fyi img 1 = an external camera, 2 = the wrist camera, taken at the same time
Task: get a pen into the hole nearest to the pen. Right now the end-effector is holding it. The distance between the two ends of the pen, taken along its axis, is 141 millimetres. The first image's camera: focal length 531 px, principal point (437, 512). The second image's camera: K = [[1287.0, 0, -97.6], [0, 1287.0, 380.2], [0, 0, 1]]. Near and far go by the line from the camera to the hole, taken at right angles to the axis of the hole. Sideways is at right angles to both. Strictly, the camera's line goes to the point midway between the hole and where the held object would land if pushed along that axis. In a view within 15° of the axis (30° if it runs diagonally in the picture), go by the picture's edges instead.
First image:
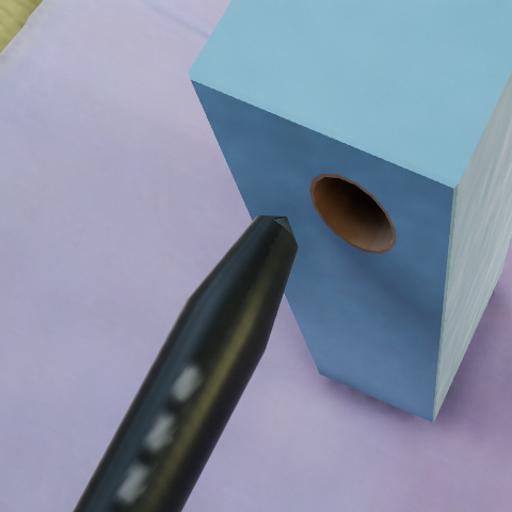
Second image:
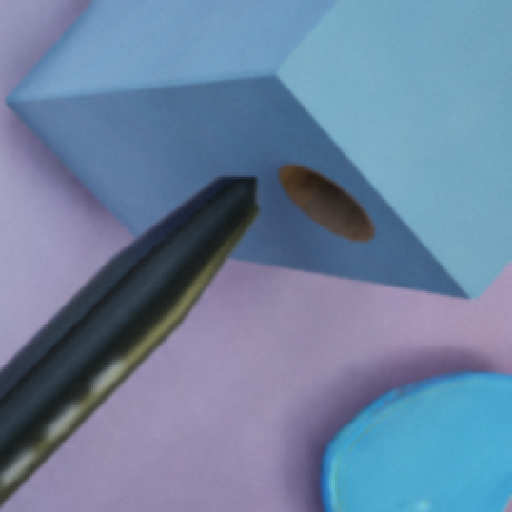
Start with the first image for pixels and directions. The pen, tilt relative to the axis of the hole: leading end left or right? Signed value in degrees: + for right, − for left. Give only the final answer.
0

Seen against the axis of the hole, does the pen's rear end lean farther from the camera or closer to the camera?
farther

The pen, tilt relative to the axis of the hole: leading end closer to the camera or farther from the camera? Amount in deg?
4° closer

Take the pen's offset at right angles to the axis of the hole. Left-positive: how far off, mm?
7.3 mm
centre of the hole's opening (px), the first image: (353, 216)
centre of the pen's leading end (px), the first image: (286, 216)
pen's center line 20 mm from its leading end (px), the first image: (217, 346)
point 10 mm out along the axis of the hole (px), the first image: (321, 279)
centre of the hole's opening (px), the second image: (325, 203)
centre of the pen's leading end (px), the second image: (256, 176)
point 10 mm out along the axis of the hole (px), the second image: (265, 271)
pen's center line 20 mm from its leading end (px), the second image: (124, 310)
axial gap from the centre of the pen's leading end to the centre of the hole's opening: 3.6 mm
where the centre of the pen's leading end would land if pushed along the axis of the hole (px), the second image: (279, 151)
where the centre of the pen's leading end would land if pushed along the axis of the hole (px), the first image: (298, 194)

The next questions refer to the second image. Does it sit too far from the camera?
No.

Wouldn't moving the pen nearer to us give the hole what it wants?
No
